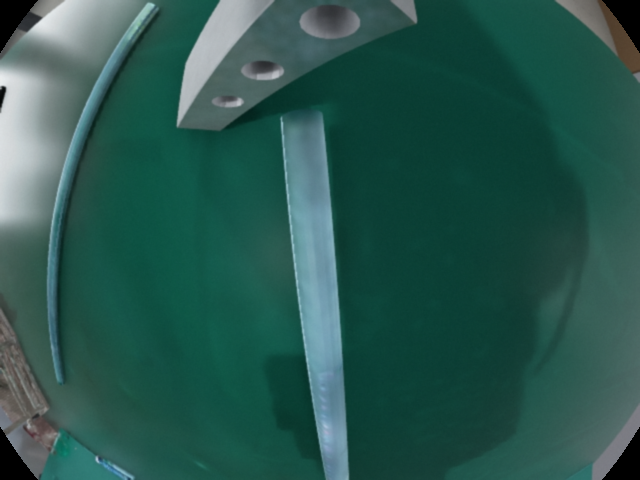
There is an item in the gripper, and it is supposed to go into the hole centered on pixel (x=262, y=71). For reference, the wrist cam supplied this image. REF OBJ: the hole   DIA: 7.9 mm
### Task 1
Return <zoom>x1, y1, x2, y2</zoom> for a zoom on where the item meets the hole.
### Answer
<zoom>160, 50, 480, 370</zoom>
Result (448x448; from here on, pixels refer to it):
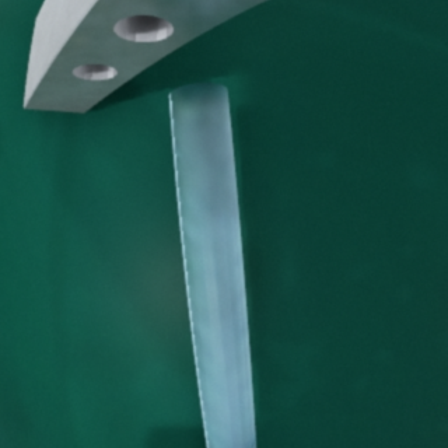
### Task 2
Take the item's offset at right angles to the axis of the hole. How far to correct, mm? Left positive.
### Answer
8 mm
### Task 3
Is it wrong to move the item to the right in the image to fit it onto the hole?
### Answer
Yes
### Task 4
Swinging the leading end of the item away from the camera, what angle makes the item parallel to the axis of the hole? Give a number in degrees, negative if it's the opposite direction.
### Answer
-1
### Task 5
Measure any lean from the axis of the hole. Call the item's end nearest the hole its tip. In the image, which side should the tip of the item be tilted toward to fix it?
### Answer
Right
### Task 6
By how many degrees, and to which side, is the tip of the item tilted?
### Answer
6° to the left
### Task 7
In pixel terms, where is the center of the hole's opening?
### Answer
[143, 29]
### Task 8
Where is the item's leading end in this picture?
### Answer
[198, 92]
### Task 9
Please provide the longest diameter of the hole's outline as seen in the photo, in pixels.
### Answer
60 px
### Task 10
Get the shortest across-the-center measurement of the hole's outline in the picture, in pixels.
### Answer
27 px
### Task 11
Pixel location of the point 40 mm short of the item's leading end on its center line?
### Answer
[226, 392]
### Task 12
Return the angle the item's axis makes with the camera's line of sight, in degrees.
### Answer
71°
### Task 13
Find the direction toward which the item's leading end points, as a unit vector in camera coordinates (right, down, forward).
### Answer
[-0.09, -0.98, -0.15]
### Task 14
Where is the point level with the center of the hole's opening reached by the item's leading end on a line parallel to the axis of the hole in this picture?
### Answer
[200, 28]
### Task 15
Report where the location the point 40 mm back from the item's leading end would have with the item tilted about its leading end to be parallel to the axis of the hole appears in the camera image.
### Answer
[195, 392]
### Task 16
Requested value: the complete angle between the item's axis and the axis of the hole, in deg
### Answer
6°
